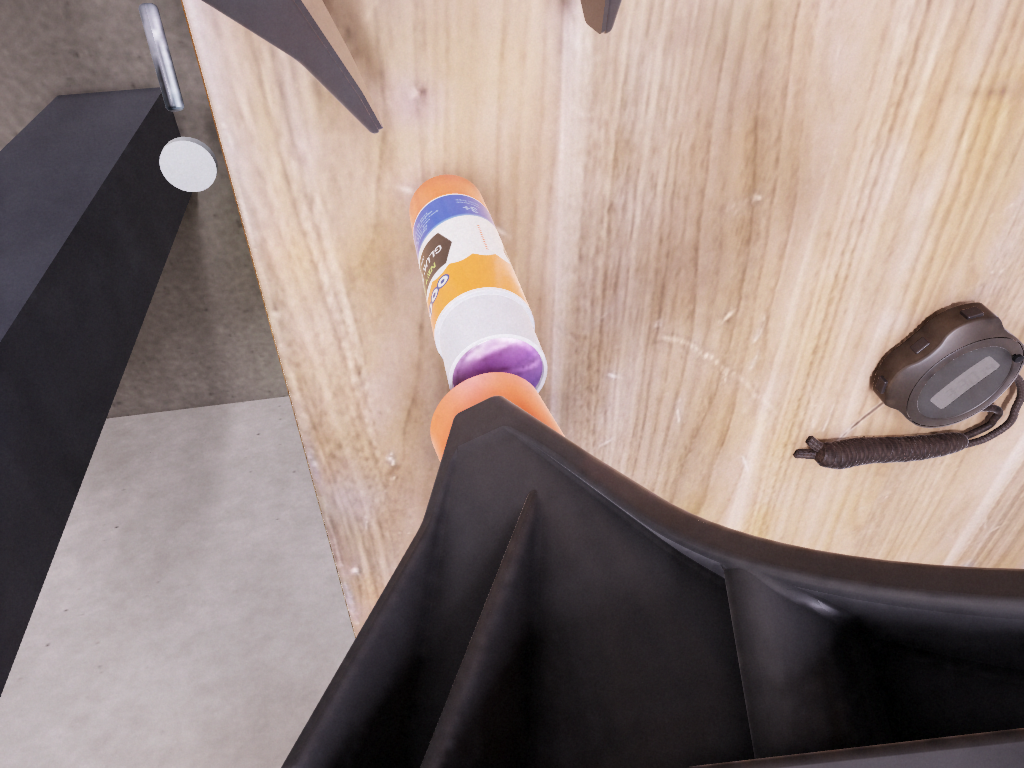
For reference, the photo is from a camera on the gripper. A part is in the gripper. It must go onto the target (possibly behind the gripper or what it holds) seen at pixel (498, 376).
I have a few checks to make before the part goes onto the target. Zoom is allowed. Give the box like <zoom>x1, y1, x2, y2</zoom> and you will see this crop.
<zoom>360, 290, 600, 530</zoom>
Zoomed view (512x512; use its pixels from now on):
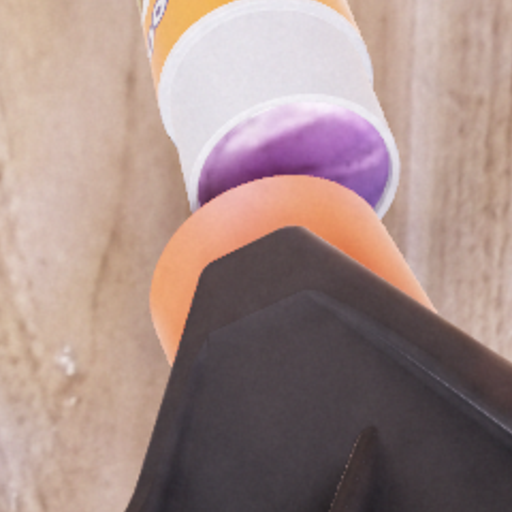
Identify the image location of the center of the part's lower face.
(271, 282)
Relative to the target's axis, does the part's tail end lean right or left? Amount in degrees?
right, 8°
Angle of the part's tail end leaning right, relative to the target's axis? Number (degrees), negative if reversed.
8
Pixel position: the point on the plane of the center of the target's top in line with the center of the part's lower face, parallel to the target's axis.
(253, 214)
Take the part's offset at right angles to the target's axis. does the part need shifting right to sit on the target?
yes
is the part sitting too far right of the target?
no
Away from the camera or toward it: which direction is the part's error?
Away from the camera.
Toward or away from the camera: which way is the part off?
Away from the camera
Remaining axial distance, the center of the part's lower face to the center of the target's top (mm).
11.9 mm
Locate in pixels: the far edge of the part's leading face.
(300, 371)
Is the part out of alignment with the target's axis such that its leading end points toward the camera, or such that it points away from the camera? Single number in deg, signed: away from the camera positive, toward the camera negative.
4
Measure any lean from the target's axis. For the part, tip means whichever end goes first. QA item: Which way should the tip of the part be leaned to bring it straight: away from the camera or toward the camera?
The tip should be leaned 4° toward the camera.
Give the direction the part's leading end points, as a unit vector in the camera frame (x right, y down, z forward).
[-0.31, -0.51, 0.80]
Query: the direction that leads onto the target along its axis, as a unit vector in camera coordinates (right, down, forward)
[-0.20, -0.61, 0.77]
